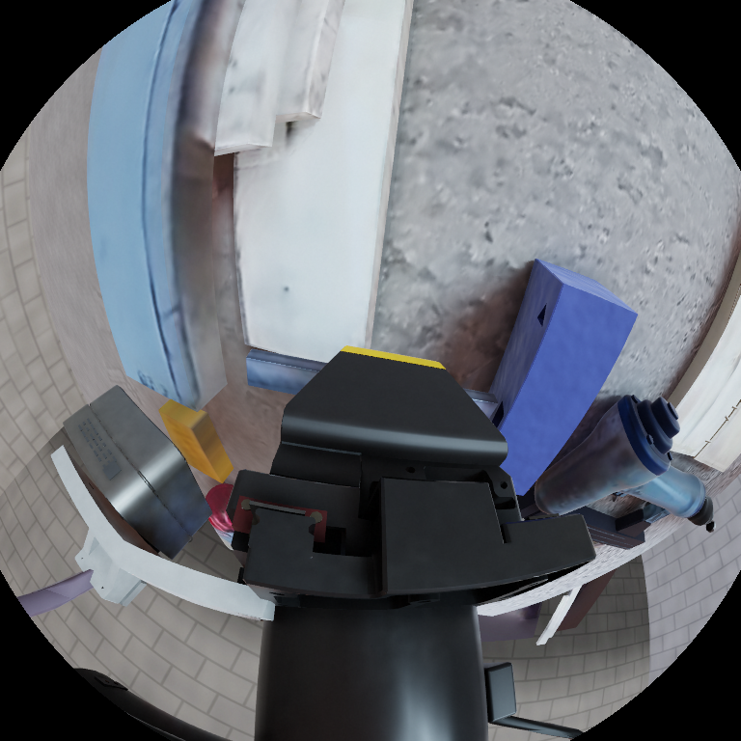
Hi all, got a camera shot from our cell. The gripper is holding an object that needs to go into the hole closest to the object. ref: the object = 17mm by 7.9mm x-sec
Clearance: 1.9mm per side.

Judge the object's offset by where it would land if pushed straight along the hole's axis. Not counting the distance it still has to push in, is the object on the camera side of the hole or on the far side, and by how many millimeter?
On the far side, 3.9 mm.
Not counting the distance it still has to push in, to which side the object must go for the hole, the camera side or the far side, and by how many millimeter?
To the camera side, 3.9 mm.
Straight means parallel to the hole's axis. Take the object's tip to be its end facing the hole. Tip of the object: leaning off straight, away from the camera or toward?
Away
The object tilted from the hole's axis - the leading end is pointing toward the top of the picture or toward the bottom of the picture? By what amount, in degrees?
5° up
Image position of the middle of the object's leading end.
(489, 410)
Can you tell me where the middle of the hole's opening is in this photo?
(495, 422)
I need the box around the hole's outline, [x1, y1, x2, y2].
[488, 399, 503, 443]
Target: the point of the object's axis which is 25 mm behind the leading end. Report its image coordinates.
(447, 403)
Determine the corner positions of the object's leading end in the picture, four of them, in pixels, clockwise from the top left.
(494, 393), (499, 403), (484, 426), (480, 416)
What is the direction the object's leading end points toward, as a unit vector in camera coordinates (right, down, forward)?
[0.98, 0.18, 0.11]
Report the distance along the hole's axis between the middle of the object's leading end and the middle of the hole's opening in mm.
3.8 mm
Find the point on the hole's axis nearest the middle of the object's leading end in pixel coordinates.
(489, 420)
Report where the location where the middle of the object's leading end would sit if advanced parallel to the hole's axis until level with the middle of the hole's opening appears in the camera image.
(496, 411)
